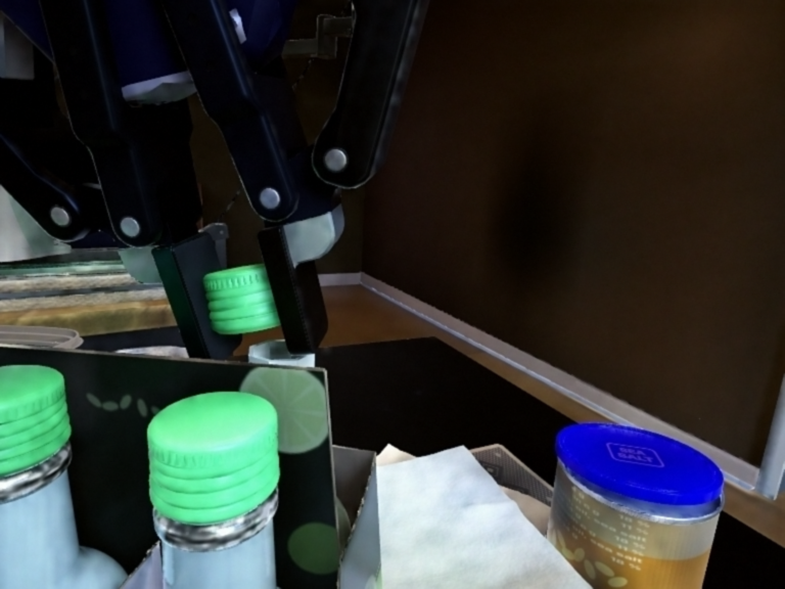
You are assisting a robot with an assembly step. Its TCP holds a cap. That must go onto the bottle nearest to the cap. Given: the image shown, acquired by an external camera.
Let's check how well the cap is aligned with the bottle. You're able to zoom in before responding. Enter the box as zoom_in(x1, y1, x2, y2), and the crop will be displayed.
zoom_in(150, 260, 340, 450)
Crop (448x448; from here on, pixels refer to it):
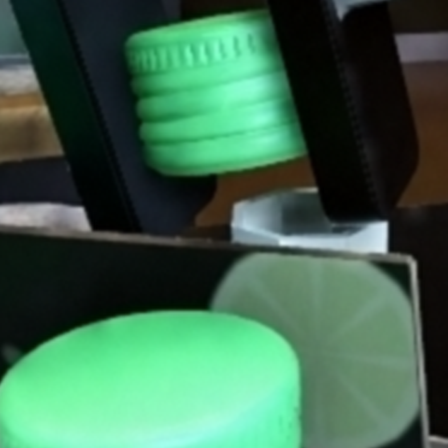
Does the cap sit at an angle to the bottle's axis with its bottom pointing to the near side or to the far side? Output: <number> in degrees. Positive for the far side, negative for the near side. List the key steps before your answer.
If it were straight, the cap would be seen about 73° from end-on
It's seen about 81° from end-on
Its top leans 81 - 73 = 8° to the far side, so its bottom points to the near side
Answer: -8
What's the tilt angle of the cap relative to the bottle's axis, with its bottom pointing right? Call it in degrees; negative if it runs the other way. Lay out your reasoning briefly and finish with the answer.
Bottom at (254, 152)
10 mm back along its center line: (239, 75)
If it were straight, that would be at (253, 75)
The difference has a component of 14.9 px left
At about 8.31 px/mm, that's 14.9 / 8.31 = 1.8 mm
Its top leans asin(1.8 / 10) = 10° that way, so its bottom points right
Answer: 10
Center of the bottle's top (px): (309, 212)
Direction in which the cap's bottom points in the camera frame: [0.15, 0.98, 0.14]
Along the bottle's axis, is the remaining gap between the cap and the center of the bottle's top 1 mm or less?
No
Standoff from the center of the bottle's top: 8.4 mm
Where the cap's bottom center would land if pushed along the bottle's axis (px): (255, 214)
